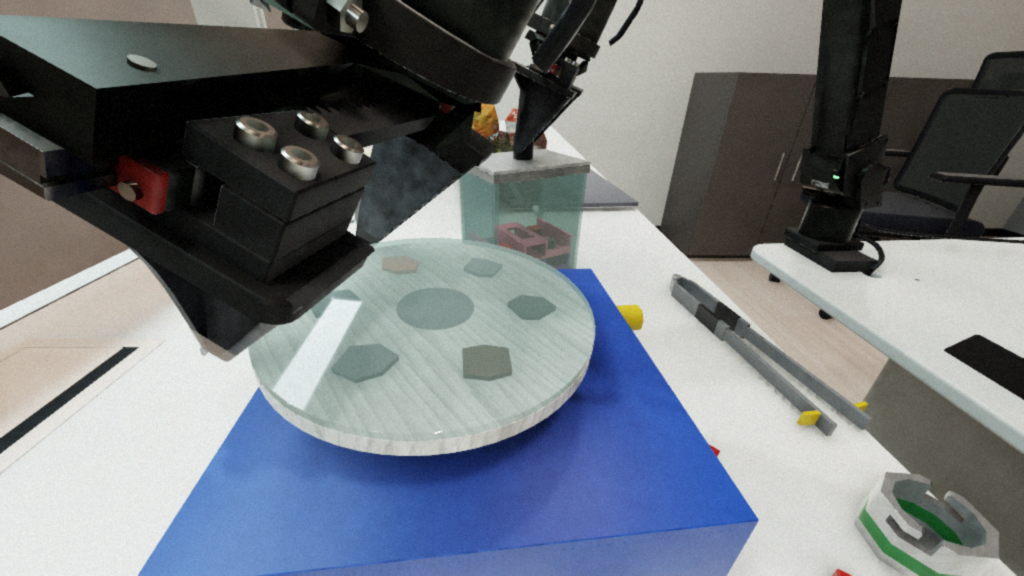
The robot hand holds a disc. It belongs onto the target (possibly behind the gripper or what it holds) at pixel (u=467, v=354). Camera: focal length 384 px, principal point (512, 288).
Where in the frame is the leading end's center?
(436, 319)

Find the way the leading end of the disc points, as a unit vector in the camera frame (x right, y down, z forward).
[-0.08, 0.86, 0.50]

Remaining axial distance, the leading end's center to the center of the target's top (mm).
25.8 mm

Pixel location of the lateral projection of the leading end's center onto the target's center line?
(465, 306)

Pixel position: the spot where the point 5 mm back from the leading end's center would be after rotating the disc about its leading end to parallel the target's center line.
(435, 309)

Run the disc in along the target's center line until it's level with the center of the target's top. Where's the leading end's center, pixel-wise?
(440, 369)

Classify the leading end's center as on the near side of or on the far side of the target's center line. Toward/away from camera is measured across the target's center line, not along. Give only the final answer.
Near side

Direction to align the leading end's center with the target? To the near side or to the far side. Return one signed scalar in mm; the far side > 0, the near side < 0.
8.8

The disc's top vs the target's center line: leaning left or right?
Right

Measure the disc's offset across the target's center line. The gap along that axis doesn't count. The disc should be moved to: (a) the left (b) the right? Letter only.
b

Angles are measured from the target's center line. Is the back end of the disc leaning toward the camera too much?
Yes

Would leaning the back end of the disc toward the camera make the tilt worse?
Yes
